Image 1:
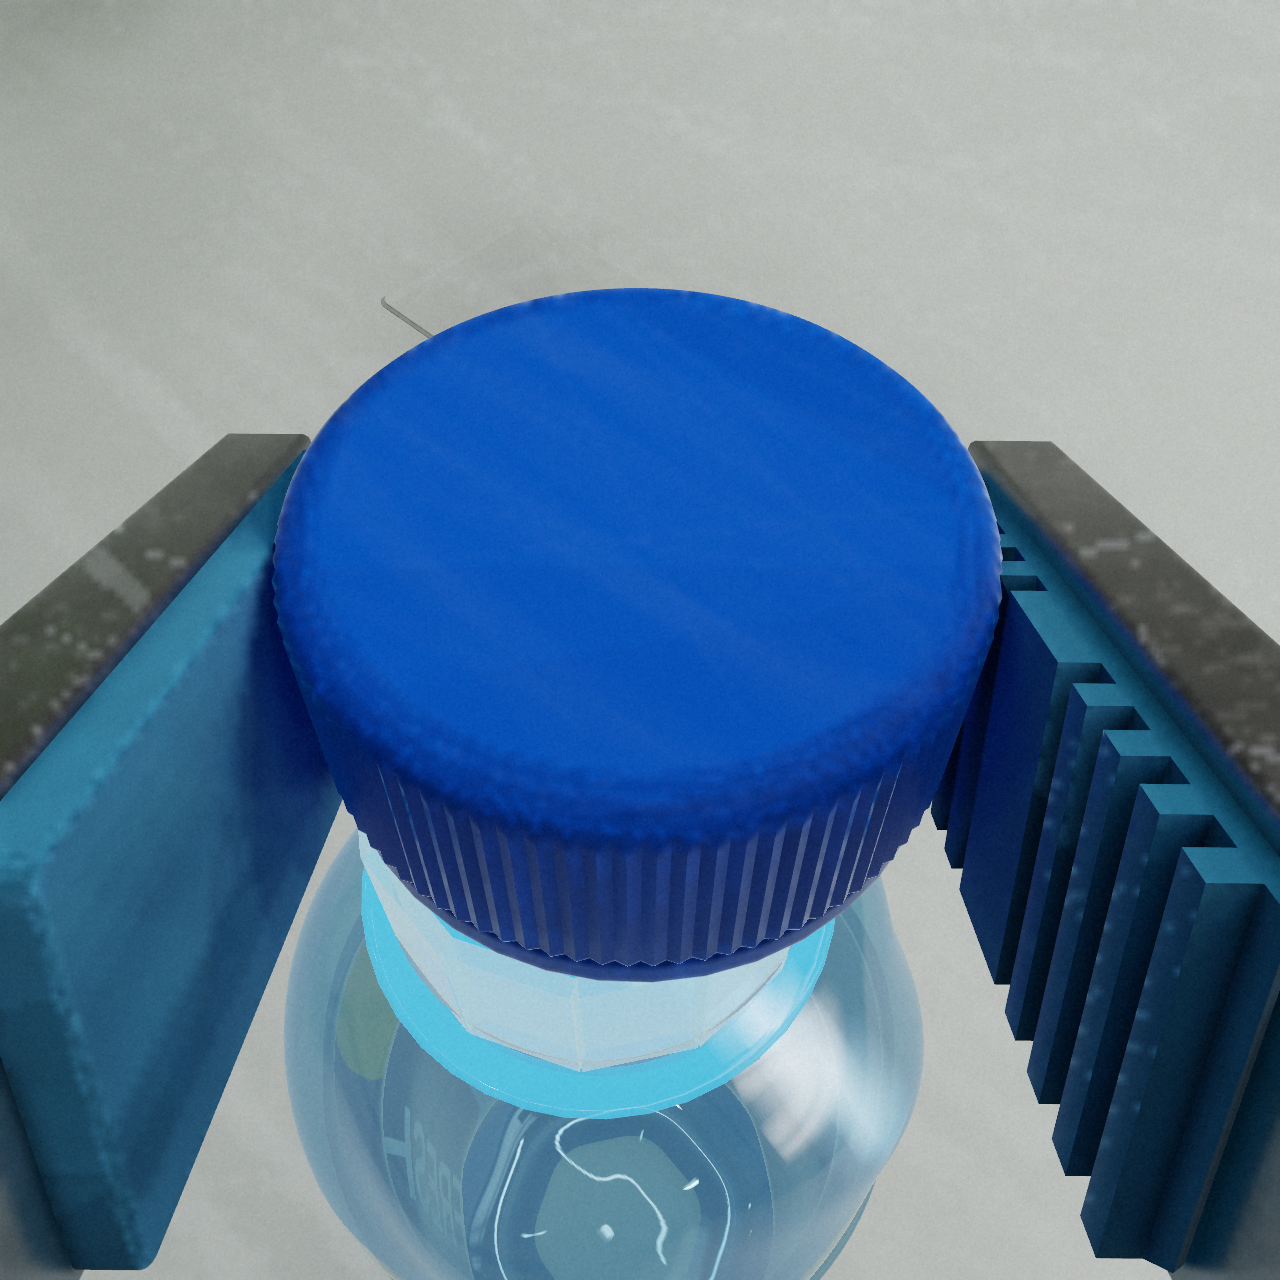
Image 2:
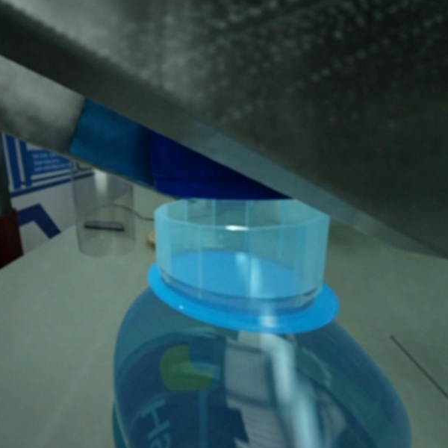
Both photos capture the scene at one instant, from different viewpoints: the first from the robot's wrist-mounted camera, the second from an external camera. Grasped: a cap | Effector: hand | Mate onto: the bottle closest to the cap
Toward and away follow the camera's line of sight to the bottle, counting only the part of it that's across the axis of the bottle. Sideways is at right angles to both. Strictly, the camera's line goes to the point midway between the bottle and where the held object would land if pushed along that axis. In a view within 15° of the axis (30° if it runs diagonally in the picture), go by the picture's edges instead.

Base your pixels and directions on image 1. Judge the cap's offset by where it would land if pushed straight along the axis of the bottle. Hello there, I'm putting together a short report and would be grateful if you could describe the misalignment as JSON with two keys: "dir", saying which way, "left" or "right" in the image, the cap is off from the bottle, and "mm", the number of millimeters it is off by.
{"dir": "right", "mm": 3.2}
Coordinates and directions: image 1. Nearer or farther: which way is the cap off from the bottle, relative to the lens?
Farther
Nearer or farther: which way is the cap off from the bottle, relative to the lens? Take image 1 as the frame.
Farther
